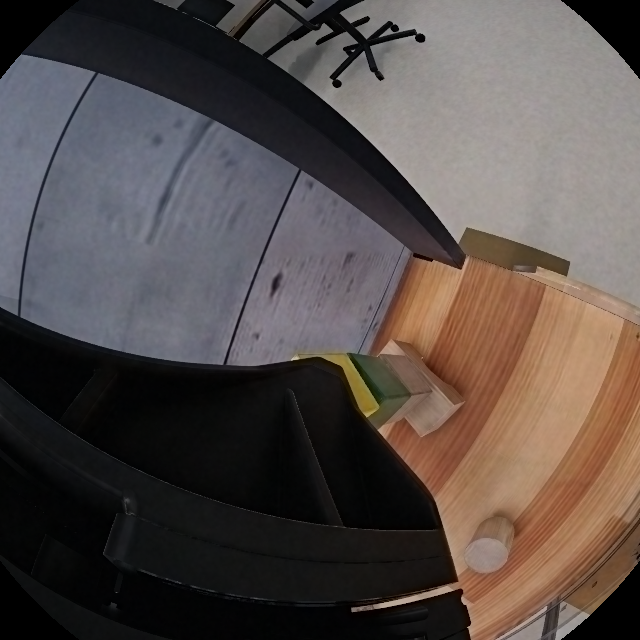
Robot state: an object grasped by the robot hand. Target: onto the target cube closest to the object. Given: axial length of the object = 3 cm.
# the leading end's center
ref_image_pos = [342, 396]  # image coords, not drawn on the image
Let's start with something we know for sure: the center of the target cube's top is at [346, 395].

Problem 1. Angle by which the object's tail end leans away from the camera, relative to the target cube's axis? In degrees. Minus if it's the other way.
0
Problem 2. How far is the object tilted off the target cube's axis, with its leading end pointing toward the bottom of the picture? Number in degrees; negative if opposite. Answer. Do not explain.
-5
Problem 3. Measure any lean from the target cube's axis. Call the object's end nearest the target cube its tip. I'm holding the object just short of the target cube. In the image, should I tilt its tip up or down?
Down
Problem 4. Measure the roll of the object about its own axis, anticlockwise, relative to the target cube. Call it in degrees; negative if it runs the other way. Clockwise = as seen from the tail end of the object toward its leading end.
-9
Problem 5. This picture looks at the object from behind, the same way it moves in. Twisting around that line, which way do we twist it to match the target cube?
Counterclockwise.
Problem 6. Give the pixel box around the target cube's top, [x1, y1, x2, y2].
[314, 350, 385, 439]
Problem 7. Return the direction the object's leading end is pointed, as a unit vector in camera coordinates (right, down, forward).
[0.68, 0.09, 0.73]
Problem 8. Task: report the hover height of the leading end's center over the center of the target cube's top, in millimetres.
2.9
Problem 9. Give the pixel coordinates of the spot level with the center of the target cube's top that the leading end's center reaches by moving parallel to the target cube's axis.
[346, 396]
